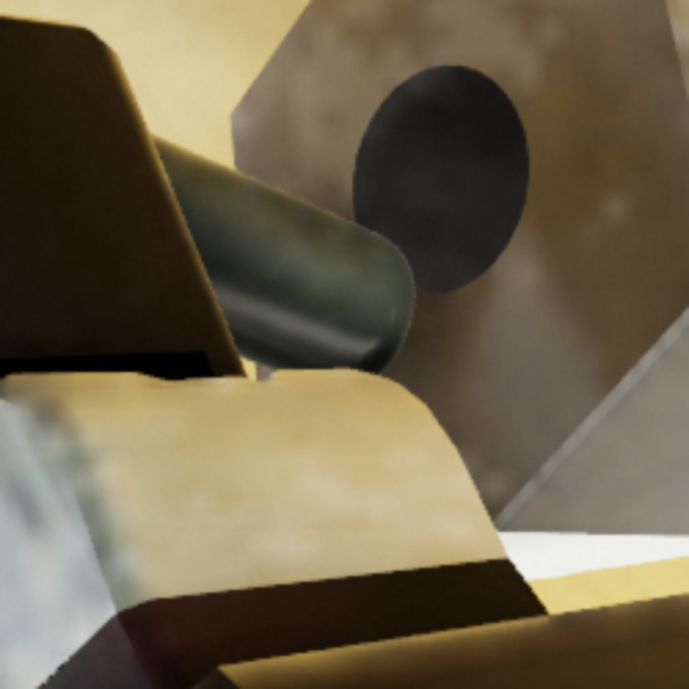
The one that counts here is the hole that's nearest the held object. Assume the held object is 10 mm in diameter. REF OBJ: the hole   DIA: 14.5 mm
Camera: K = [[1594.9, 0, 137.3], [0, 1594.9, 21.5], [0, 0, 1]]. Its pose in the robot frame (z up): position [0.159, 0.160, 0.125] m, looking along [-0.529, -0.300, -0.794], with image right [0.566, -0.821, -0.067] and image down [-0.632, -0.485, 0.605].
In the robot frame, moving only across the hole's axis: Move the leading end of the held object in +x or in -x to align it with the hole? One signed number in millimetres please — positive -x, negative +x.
-5
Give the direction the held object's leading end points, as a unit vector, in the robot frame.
[0.13, -0.99, 0.02]
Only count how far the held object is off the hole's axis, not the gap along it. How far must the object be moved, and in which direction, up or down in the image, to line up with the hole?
10 mm up
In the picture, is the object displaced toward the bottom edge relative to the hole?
Yes
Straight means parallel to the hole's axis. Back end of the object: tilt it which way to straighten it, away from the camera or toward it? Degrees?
Toward the camera, 22.4°
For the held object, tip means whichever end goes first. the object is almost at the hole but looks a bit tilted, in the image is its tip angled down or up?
its tip is angled down.
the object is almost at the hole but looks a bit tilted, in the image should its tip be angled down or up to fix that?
its tip should be angled up.
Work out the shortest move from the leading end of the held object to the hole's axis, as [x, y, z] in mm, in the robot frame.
[5.4, 3.2, -7.4]
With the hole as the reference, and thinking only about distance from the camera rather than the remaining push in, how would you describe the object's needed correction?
Further from the camera
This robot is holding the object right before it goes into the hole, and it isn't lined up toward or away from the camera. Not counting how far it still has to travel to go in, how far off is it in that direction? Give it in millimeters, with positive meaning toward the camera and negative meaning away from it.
+1 mm
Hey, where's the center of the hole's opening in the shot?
[435, 177]
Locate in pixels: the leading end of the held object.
[388, 328]
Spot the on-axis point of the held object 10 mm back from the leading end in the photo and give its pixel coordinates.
[244, 266]
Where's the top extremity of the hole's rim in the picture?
[453, 64]
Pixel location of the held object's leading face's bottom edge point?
[361, 400]
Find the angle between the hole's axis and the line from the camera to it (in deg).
42.3°
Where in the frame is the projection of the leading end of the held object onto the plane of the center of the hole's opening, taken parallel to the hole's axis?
[427, 334]
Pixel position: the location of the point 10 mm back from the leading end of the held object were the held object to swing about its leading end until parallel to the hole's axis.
[267, 312]
